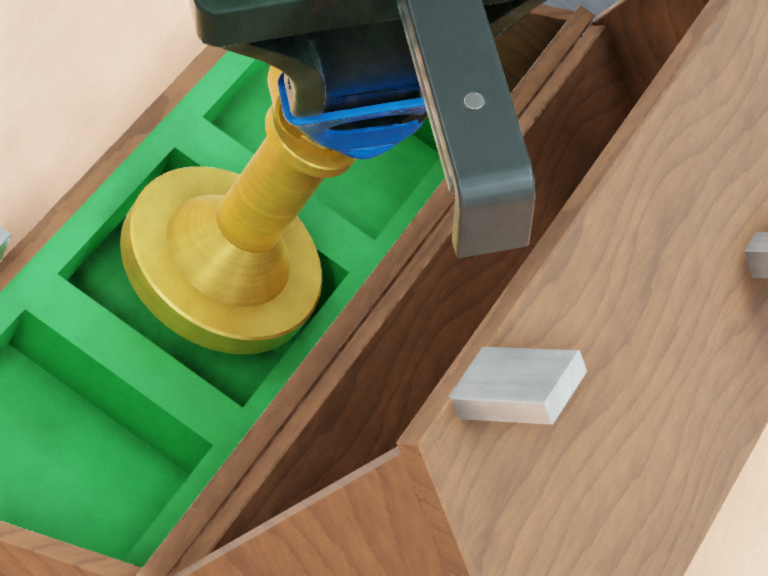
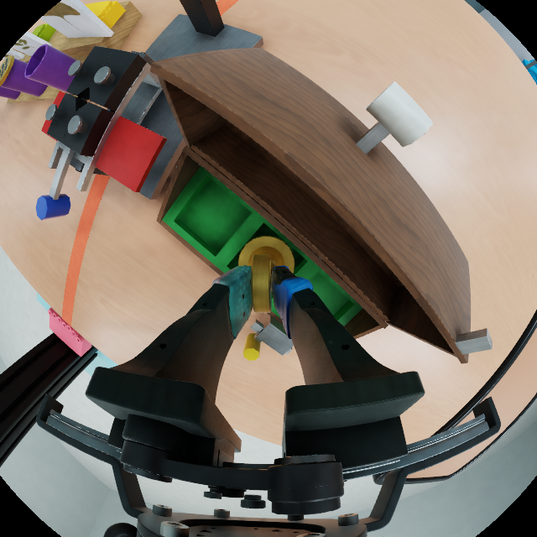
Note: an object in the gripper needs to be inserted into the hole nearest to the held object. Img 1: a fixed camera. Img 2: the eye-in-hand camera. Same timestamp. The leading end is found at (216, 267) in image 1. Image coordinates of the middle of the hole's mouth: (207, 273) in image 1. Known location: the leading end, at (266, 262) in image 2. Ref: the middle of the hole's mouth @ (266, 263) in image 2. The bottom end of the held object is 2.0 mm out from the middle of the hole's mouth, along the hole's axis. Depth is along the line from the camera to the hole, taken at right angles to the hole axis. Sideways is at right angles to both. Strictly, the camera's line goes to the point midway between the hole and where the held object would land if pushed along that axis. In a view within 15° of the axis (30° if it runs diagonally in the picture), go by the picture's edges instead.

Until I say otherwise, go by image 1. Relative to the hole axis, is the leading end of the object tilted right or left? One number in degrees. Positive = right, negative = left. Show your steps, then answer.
Leading end at (216, 267)
30 mm back along its center line: (280, 177)
If it were straight, that would be at (267, 175)
The difference has a component of 12.6 px right
At about 5.45 px/mm, that's 12.6 / 5.45 = 2.3 mm
Its rear end leans asin(2.3 / 30) = 4° that way, so its leading end points left
=> -4
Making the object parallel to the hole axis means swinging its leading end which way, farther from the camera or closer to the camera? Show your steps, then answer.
Leading end at (216, 267)
30 mm back along its center line: (280, 177)
If it were straight, that would be at (267, 175)
The difference has a component of 4.9 px farther from the camera
At about 4.0 px/mm, that's 4.9 / 4.0 = 1.2 mm
Its rear end leans asin(1.2 / 30) = 2° that way, so its leading end points closer to the camera
=> Farther
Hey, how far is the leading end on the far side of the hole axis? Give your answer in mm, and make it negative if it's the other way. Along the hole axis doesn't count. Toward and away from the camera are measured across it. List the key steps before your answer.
Image 1: leading end at (216, 267), hole at (207, 273)
Image 2: leading end at (266, 262), hole at (266, 263)
Let g be the gap along the axis, d the offset away from image 1's camera, and s the offset to the right in image 1
s ≈ 1.0 mm
In image 1 it looks 1.8 mm out along the axis: 0.64 g + 0.77 d = 1.8
In image 2 it looks -0.2 mm across the axis (right is positive): -0.92 d + 0.4 s = -0.2
Solving: g = 2.0 mm, d = 0.7 mm
=> 0.7
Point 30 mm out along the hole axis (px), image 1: (258, 181)
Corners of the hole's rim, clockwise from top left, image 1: (174, 145), (350, 272), (243, 409), (55, 273)
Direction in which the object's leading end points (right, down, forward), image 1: [-0.45, 0.54, 0.71]
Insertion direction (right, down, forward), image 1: [-0.37, 0.56, 0.75]
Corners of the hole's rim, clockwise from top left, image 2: (263, 222), (308, 261), (269, 301), (226, 266)
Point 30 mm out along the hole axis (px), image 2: (264, 276)
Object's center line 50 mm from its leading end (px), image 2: (263, 279)
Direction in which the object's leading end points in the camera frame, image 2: [0.03, -0.19, 0.98]
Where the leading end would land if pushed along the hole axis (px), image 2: (266, 262)
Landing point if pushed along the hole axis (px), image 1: (213, 273)
